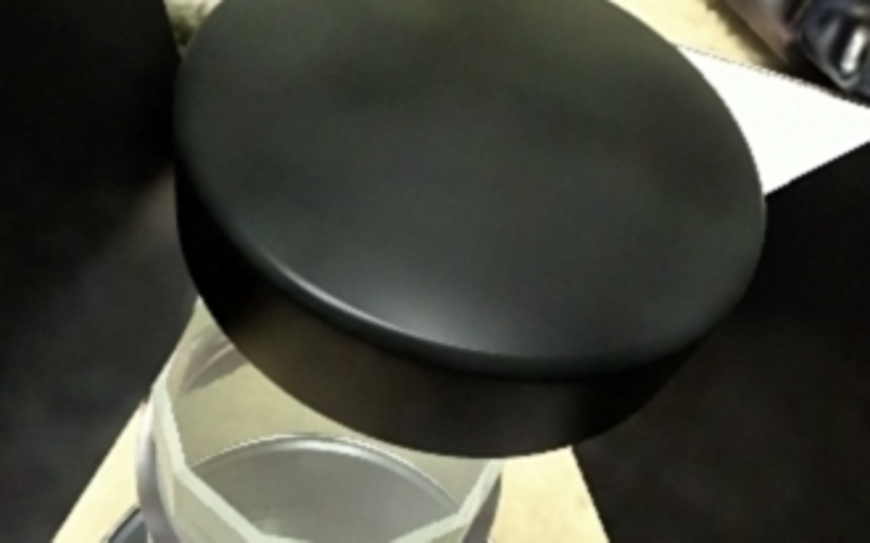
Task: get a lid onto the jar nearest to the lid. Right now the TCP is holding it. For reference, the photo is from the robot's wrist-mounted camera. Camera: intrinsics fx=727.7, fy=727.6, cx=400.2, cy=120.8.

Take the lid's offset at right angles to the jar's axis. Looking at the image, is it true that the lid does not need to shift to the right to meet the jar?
Yes

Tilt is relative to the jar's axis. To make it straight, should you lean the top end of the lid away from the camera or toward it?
away

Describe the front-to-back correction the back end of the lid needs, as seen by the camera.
Leaning away from the camera
